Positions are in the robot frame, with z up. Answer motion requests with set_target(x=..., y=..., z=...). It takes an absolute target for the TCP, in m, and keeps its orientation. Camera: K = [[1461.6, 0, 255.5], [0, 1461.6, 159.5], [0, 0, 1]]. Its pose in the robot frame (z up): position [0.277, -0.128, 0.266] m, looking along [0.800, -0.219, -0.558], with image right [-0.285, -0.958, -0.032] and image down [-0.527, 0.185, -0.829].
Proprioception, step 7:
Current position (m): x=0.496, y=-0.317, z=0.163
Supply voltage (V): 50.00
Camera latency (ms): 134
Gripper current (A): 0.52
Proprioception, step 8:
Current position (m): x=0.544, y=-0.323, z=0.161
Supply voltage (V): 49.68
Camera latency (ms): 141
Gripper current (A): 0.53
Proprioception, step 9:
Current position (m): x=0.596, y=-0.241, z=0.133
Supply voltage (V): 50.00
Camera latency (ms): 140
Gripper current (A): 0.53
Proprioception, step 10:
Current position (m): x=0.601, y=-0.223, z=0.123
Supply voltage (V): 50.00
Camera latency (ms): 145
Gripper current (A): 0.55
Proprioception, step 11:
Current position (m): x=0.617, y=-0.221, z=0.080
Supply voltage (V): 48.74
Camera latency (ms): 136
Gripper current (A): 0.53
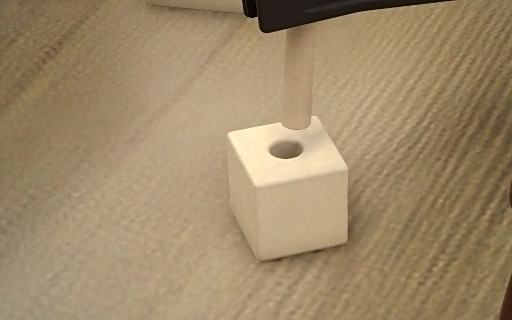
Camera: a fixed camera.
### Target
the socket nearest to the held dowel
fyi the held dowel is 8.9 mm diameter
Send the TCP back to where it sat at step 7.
set_target(x=0.496, y=-0.317, z=0.163)

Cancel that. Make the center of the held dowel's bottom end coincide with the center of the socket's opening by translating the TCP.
set_target(x=0.620, y=-0.219, z=0.070)

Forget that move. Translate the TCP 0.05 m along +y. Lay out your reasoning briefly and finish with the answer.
Now at x=0.617, y=-0.221, z=0.080
Move by x=0.000, y=0.050, z=0.000
x: 0.617 + 0.000 = 0.617
y: -0.221 + 0.050 = -0.171
z: 0.080 + 0.000 = 0.080
=> set_target(x=0.617, y=-0.171, z=0.080)
